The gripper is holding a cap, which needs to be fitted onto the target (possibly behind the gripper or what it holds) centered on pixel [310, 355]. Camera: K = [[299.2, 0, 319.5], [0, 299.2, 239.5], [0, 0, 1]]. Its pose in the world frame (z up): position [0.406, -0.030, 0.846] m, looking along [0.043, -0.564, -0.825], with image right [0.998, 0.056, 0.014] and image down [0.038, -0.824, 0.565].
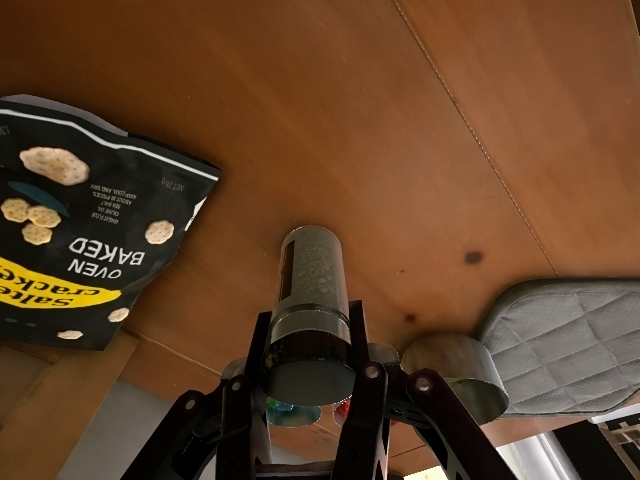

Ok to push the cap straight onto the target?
No. Tilt the cap's back end 4° towards the camera, pivoting on its leading end. Move the cap 2.8 mm away from the camera. Then slide it straight on.

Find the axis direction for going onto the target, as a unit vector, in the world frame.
[0.00, 0.00, -1.00]

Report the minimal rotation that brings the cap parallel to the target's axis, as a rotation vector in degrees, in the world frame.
[-4, 0, 0]

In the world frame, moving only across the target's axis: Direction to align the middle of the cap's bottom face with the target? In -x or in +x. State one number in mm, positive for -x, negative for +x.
-0.2

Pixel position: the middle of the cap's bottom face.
(310, 359)

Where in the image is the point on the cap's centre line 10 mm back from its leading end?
(310, 380)

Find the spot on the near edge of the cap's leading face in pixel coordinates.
(310, 332)

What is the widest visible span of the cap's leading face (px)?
94 px

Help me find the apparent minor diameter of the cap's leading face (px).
50 px

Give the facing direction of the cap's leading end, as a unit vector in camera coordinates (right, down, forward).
[-0.02, -0.63, 0.78]

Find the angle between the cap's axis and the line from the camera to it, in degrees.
61°

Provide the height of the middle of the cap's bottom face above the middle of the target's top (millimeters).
4.4 mm

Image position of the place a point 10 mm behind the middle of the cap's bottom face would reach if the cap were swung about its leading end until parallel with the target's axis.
(310, 379)

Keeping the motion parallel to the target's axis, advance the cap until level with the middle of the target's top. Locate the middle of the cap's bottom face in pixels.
(310, 351)

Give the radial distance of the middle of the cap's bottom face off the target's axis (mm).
2.8 mm
